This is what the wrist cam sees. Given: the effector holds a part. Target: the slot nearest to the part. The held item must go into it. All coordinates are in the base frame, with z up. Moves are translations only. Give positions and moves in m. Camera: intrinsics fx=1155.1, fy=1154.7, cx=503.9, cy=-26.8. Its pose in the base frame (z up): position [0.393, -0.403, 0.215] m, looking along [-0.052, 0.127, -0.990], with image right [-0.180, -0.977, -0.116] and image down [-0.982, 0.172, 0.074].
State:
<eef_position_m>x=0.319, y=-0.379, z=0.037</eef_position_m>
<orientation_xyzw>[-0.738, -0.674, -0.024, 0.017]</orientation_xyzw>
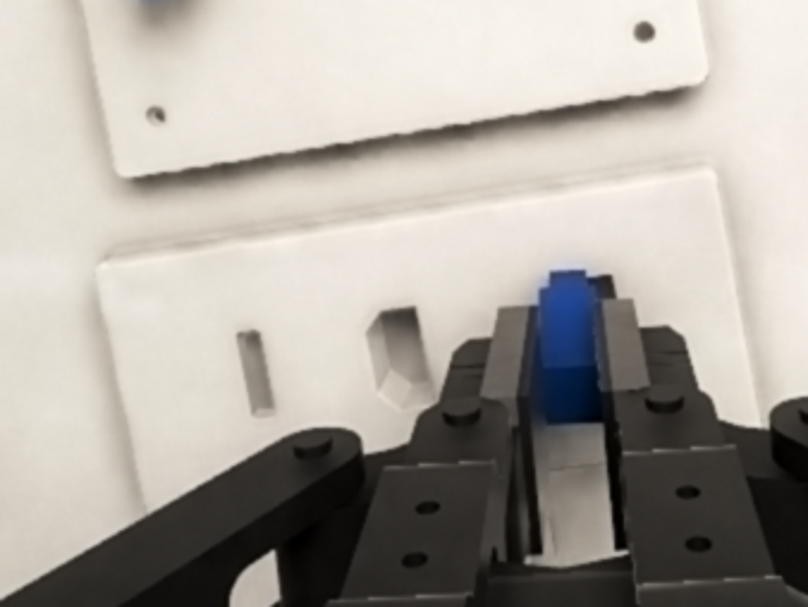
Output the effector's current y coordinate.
-0.379

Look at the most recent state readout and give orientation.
[-0.738, -0.674, -0.024, 0.017]

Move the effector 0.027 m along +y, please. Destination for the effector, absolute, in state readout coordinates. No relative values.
x=0.319, y=-0.352, z=0.037

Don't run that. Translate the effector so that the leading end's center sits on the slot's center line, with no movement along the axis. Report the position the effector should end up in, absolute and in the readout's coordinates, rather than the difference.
x=0.315, y=-0.384, z=0.037
